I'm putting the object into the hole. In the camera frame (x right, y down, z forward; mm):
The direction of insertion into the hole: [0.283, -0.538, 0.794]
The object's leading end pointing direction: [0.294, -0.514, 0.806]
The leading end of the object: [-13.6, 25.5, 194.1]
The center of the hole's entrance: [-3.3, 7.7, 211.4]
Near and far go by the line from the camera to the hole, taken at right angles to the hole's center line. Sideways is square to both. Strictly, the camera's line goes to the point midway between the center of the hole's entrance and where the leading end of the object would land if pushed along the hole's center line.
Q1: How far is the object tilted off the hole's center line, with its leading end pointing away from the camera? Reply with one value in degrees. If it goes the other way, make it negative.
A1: +1.2

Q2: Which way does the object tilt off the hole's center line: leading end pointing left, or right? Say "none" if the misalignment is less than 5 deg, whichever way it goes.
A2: none

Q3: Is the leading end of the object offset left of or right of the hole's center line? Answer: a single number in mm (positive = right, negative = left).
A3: -0.9

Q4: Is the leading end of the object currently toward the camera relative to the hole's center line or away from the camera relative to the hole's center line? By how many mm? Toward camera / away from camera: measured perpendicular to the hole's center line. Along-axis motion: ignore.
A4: Away, 5.9 mm
